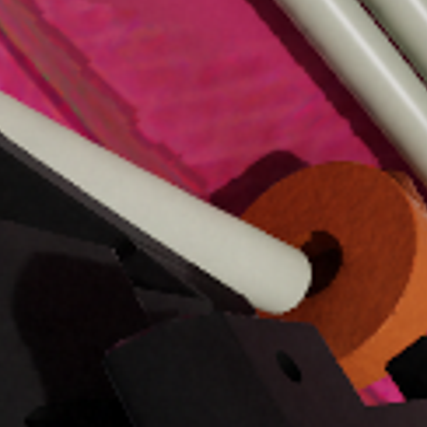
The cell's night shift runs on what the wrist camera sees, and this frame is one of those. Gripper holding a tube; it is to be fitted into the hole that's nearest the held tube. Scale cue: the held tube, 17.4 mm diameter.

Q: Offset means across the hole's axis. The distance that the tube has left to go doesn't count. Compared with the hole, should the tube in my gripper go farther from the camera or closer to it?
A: It should go farther from the camera.
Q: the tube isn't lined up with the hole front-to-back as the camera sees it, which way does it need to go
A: back, away from the camera
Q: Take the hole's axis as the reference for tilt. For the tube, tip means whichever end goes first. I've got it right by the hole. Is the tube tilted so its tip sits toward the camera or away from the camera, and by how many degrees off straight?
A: Tip away from the camera, 5°
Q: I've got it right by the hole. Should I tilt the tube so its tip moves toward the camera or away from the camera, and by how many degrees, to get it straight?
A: Tip toward the camera, 5°
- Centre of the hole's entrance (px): (309, 263)
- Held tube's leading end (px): (279, 279)
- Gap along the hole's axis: 9.3 mm
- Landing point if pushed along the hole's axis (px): (298, 293)
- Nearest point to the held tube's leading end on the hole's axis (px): (291, 249)
